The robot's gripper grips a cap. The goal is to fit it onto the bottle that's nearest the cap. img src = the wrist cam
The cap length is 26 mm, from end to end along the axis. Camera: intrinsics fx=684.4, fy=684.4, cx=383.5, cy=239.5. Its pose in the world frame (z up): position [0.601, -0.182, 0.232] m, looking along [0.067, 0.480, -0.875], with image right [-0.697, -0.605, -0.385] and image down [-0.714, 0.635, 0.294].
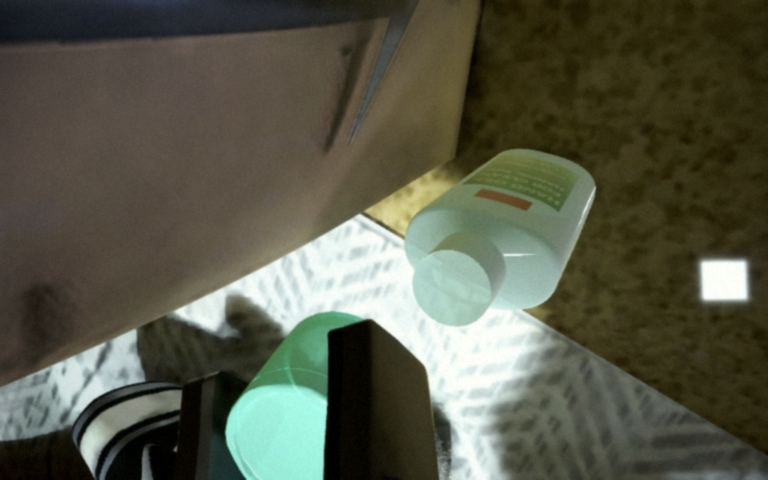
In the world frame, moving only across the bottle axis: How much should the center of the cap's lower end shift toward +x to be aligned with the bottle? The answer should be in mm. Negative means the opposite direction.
-5
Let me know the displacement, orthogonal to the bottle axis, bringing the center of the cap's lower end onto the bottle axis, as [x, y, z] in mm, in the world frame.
[-5.1, -12.5, 0.0]
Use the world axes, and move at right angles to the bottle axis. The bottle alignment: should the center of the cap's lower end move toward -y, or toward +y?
-y
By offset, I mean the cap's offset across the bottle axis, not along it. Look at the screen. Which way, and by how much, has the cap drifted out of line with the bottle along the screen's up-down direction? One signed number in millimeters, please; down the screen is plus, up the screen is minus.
+6 mm
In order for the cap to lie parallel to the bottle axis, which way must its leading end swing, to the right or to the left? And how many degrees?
10° right
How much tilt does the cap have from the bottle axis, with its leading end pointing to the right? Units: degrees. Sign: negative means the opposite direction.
-10
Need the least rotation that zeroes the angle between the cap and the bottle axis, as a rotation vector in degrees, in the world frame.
[-6, 8, 0]
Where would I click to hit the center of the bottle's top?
(450, 288)
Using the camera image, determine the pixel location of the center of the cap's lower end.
(340, 365)
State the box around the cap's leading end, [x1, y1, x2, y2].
[283, 310, 399, 417]
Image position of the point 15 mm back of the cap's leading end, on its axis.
(315, 410)
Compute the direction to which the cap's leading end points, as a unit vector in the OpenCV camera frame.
[0.22, -0.33, 0.92]
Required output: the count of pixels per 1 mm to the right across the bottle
4.5
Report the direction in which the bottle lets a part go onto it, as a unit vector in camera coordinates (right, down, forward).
[0.38, -0.29, 0.87]
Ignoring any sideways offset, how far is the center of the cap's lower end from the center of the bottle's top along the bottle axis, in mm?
29 mm
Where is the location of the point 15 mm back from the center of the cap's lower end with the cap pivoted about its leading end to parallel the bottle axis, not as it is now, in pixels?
(301, 406)
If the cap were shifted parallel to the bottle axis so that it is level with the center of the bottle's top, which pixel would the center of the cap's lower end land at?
(398, 306)
